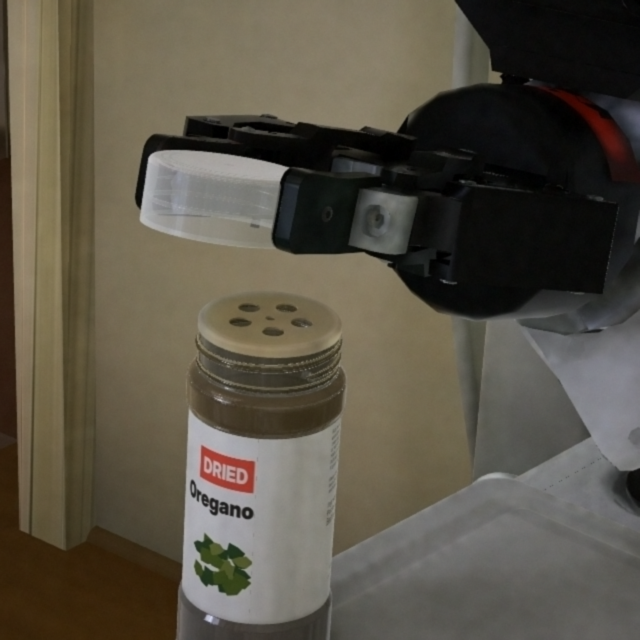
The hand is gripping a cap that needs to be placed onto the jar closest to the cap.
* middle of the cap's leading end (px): (219, 230)
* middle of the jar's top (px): (270, 317)
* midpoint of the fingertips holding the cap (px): (213, 188)
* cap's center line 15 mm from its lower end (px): (227, 176)
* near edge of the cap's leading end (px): (219, 244)
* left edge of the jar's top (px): (197, 314)
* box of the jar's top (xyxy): [199, 289, 341, 347]
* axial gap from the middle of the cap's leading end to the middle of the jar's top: 22.3 mm
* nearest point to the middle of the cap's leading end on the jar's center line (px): (273, 242)
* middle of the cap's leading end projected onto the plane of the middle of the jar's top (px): (216, 305)
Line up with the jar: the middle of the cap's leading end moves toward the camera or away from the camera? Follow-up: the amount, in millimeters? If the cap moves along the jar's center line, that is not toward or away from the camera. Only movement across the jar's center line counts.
toward, 6.8 mm
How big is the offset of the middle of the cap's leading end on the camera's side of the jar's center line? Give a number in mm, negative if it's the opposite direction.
-6.8
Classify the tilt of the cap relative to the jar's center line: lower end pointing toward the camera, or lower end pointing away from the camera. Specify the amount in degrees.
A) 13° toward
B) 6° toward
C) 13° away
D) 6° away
A
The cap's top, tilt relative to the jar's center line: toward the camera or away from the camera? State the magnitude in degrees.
away, 13°
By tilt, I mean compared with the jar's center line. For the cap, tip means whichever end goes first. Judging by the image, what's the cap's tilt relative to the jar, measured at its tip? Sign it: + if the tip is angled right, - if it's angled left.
-6°
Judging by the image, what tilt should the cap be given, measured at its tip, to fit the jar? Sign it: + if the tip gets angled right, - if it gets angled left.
6°
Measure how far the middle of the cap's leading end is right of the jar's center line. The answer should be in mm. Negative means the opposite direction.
-14.8
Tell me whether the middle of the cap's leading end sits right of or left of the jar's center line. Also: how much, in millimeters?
left, 14.8 mm
